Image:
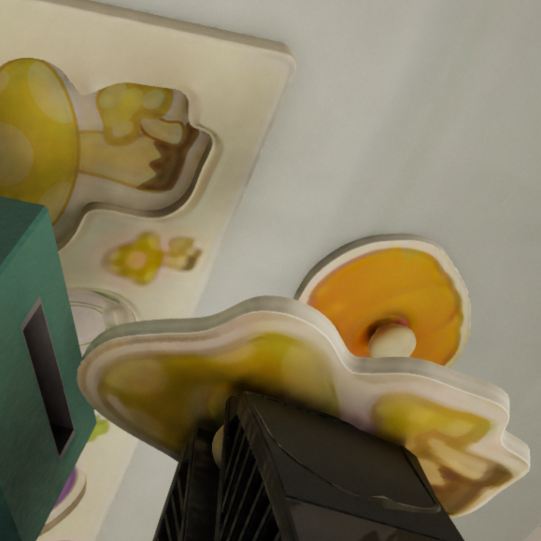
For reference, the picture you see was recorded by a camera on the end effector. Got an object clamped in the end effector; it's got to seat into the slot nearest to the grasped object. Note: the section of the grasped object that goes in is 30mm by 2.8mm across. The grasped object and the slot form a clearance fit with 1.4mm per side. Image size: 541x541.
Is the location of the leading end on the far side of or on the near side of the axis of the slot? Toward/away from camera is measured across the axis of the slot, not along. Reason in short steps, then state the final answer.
Leading end at [80, 377], slot at [50, 384]
Gap along the axis ≈ 5.5 mm
Pushed straight in, it lands at [48, 368]
Its miss has a component of 6.6 px to the near side
Scale that way ≈ 2.54 px/mm
Offset = 6.6 / 2.54 = 2.6 mm
Answer: Near side
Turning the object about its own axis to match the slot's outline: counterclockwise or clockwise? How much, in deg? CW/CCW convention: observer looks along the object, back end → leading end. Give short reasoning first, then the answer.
Across its leading end, its midline runs from [77, 384] to [83, 369]
Matched to the slot, that would run from [77, 384] to [83, 370]
So it's rolled about 2° counterclockwise
Answer: 2° clockwise
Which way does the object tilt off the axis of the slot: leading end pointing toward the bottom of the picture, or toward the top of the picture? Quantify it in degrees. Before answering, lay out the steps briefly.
Leading end at [80, 377]
50 mm back along its center line: [403, 434]
If it were straight, that would be at [399, 459]
The difference has a component of 25.1 px toward the top of the picture
At about 7.23 px/mm, that's 25.1 / 7.23 = 3.5 mm
Its back end leans asin(3.5 / 50) = 4° that way, so its leading end points toward the bottom of the picture
Answer: 4° down
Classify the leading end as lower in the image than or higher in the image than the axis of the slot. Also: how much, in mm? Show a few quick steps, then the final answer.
Leading end at [80, 377], slot at [50, 384]
Gap along the axis ≈ 5.5 mm
Pushed straight in, it lands at [48, 368]
Its miss has a component of 14.3 px toward the top of the picture
Scale that way ≈ 6.54 px/mm
Offset = 14.3 / 6.54 = 2.2 mm
Answer: 2.2 mm higher
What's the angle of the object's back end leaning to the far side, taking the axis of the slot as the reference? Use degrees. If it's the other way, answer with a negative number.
2
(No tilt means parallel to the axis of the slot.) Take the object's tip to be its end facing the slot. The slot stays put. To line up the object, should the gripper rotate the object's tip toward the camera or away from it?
Rotate the tip 2° away from the camera.
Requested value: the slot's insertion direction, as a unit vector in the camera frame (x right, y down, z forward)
[-0.95, -0.18, 0.24]
